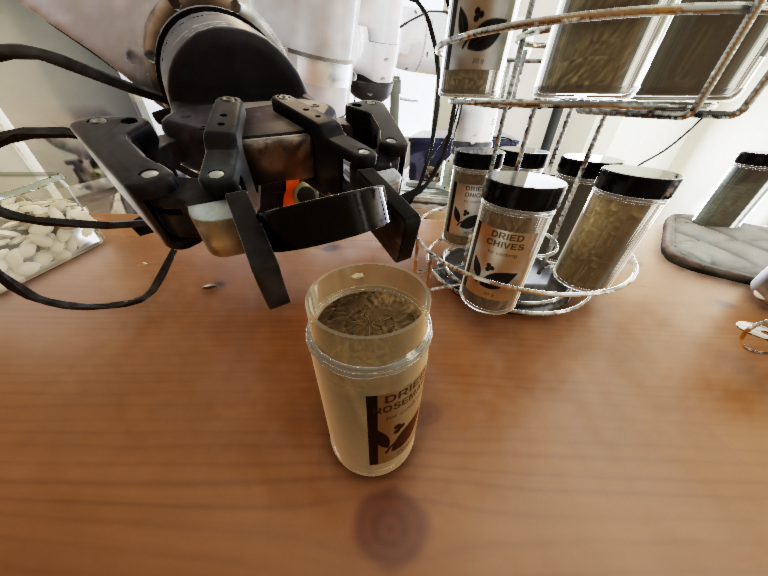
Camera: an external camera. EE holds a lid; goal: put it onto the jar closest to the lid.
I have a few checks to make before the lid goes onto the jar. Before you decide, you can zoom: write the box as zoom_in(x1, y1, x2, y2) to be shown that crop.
zoom_in(260, 160, 540, 440)
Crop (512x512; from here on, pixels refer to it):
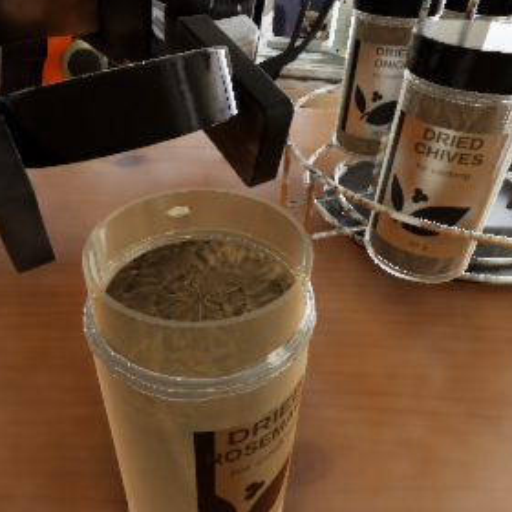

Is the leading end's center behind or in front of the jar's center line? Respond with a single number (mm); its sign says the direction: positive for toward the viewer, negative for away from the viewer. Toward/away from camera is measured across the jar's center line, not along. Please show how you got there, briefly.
Leading end at (131, 134), jar at (198, 243)
Gap along the axis ≈ 11.2 mm
Pushed straight on, it lands at (136, 183)
Its miss has a component of 64.1 px away from the viewer
Scale that way ≈ 2.72 px/mm
Offset = 64.1 / 2.72 = 23.6 mm
Answer: -23.6

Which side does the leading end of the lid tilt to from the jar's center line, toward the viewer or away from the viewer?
toward

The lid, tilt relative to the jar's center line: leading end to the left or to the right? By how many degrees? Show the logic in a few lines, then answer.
Leading end at (131, 134)
10 mm back along its center line: (116, 83)
If it were straight, that would be at (125, 85)
The difference has a component of 9.8 px to the left
At about 5.32 px/mm, that's 9.8 / 5.32 = 1.8 mm
Its top leans asin(1.8 / 10) = 10° that way, so its leading end points to the right
Answer: right, 10°

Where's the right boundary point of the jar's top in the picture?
(309, 234)

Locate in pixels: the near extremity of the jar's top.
(213, 328)

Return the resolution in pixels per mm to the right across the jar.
5.6

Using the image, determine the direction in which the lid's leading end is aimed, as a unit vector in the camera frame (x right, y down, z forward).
[0.21, 0.91, 0.35]
